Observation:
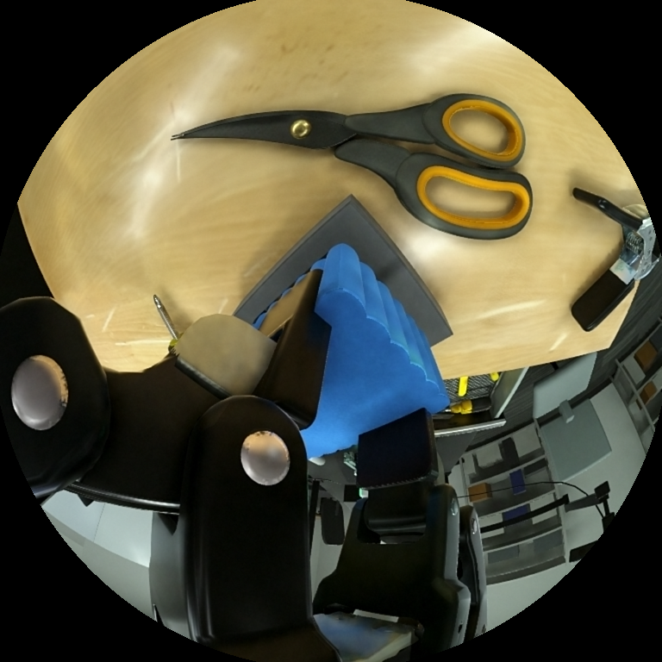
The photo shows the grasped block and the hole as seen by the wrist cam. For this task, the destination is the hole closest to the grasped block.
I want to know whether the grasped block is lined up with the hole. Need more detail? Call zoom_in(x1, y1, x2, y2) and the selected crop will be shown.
zoom_in(130, 100, 540, 510)
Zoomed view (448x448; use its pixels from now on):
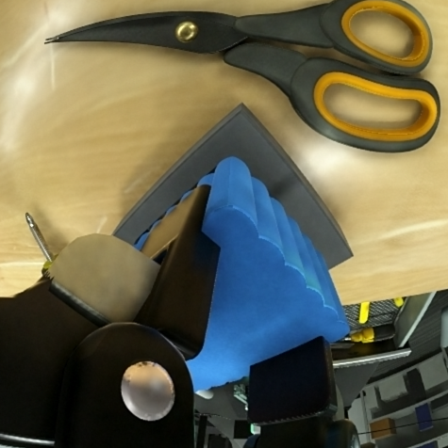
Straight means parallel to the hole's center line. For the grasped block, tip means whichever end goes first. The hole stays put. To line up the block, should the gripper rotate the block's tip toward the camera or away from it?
Rotate the tip 2° toward the camera.
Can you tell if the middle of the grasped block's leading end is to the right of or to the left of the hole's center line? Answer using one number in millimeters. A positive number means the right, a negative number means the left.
0.5
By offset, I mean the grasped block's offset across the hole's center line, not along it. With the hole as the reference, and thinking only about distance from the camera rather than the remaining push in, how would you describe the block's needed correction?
Further from the camera
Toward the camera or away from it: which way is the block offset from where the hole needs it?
Toward
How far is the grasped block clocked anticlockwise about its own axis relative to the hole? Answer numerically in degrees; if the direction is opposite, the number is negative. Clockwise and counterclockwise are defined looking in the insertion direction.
0
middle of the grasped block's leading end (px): x=208, y=268
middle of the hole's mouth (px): x=212, y=243
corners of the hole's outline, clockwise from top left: x=129, y=246, x=229, y=155, x=305, y=240, x=201, y=300
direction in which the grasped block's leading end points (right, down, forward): [0.06, -0.61, 0.79]
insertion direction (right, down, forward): [0.09, -0.64, 0.76]
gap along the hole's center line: 30.3 mm
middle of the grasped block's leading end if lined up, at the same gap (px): x=202, y=294
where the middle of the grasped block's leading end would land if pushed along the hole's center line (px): x=217, y=218
